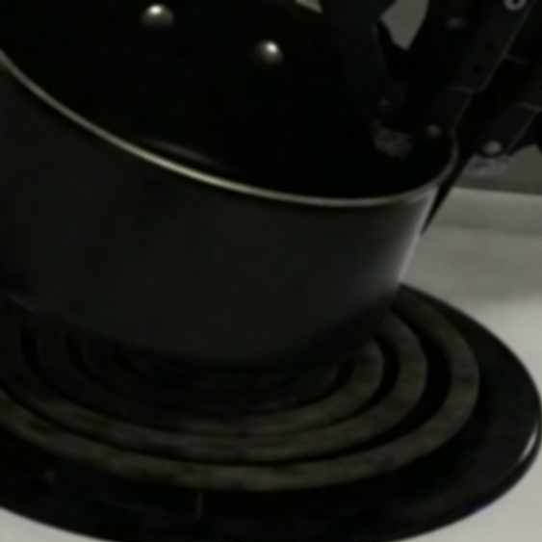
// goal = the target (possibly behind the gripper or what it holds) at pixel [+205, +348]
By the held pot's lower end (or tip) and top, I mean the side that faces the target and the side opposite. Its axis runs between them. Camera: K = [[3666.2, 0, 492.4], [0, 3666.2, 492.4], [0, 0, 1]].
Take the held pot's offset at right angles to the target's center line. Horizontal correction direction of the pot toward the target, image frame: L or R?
R
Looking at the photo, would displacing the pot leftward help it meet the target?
No
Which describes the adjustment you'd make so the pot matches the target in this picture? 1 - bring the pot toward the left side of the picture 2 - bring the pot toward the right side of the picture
2
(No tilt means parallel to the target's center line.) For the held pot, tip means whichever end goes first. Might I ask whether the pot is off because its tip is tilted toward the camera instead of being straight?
No
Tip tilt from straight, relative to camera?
2.2° away from the camera.
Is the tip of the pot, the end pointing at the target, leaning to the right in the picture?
No
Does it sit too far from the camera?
No.
